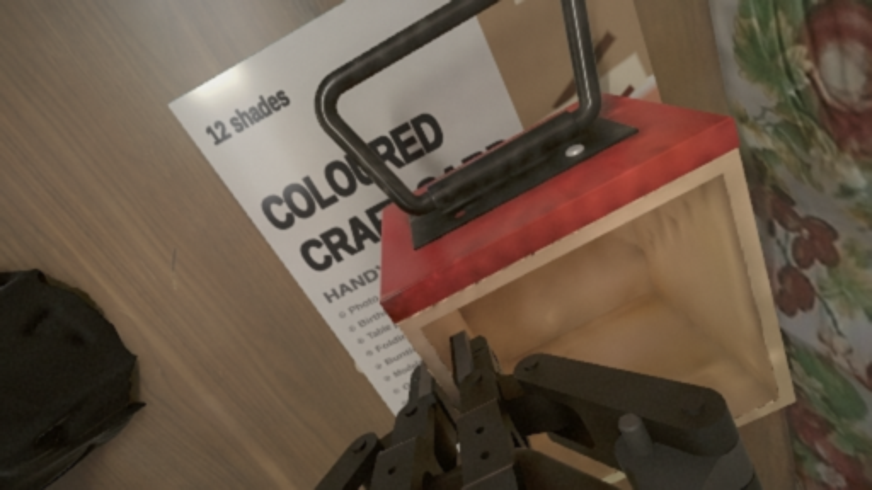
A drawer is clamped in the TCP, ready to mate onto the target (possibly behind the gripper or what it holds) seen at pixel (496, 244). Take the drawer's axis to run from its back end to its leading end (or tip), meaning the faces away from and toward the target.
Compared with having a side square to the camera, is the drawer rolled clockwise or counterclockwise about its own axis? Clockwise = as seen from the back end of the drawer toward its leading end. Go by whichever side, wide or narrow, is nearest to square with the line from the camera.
Clockwise
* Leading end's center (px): [534, 251]
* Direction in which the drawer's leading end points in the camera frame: [-0.10, -0.40, 0.91]

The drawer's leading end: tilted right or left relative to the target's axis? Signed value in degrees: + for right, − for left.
0
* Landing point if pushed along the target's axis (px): [526, 241]
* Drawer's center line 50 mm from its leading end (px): [570, 299]

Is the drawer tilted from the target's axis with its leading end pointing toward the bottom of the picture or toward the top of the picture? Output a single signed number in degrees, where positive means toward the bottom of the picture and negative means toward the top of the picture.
-1
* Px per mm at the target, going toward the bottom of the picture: 1.7
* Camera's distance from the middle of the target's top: 25.1 cm

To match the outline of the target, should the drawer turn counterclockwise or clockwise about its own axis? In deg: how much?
Clockwise, 1 degree

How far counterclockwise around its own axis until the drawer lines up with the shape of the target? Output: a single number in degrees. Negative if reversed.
-1
